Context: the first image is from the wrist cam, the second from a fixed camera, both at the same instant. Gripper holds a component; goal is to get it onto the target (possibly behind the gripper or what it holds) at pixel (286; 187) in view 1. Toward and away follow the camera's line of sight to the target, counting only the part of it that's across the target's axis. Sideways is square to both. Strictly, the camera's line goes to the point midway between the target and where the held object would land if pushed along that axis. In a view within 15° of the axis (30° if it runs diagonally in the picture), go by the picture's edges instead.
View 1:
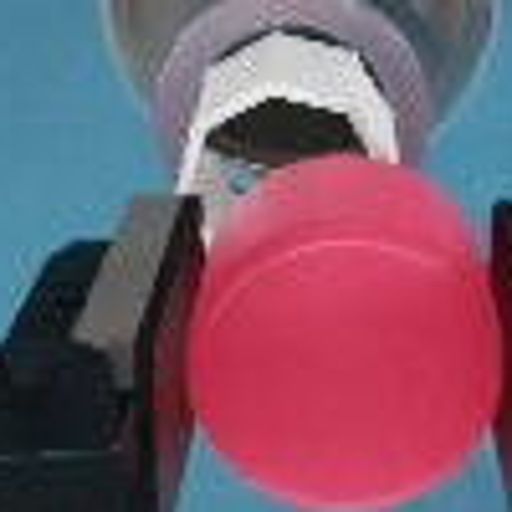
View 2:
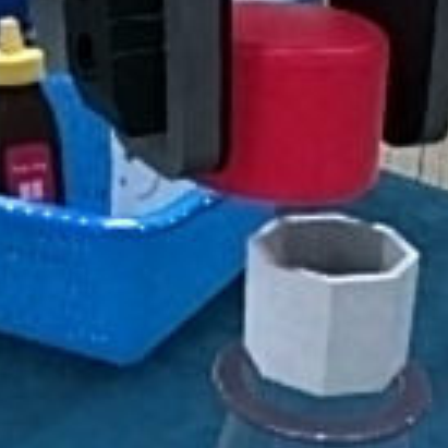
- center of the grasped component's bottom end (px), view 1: [344, 290]
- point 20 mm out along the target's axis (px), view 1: [279, 267]
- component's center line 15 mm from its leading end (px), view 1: [345, 352]
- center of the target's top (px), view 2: [333, 245]
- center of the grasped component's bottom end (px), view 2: [271, 159]
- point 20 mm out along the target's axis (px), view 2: [339, 110]
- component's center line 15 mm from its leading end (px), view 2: [276, 57]
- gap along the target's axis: 12 mm
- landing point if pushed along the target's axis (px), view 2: [270, 235]
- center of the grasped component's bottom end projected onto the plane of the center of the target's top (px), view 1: [344, 243]
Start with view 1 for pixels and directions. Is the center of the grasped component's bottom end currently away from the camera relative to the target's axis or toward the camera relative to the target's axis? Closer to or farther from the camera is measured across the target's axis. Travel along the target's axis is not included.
away
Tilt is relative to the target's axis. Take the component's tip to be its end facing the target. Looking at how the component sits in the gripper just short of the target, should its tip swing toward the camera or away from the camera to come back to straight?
Its tip should swing 3.9° toward the camera.
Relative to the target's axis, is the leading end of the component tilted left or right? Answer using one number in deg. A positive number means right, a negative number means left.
0.2
